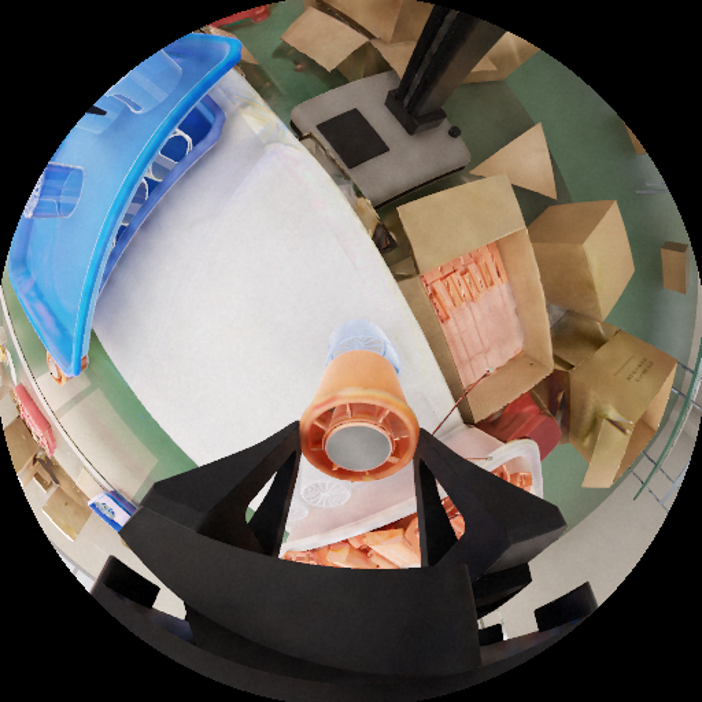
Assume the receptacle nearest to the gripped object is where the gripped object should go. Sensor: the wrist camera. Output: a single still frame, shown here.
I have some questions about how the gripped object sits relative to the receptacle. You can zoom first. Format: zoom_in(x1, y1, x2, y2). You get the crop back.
zoom_in(270, 320, 470, 520)
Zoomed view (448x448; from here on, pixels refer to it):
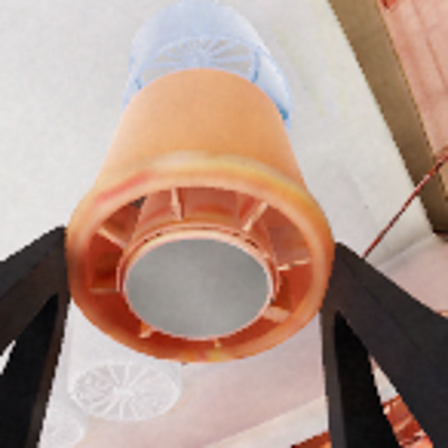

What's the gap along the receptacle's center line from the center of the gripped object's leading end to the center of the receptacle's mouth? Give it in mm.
19.8 mm

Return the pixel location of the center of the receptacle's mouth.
(208,117)

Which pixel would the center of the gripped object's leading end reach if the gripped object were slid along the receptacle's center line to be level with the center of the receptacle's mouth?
(196,117)

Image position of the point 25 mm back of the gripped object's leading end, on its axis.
(200,196)

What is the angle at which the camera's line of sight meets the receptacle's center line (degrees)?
26

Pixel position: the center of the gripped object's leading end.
(201,146)

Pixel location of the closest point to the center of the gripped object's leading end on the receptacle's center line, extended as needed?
(215,146)

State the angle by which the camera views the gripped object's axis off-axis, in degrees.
30

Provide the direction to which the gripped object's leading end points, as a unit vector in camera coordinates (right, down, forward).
[0.04, -0.38, 0.93]
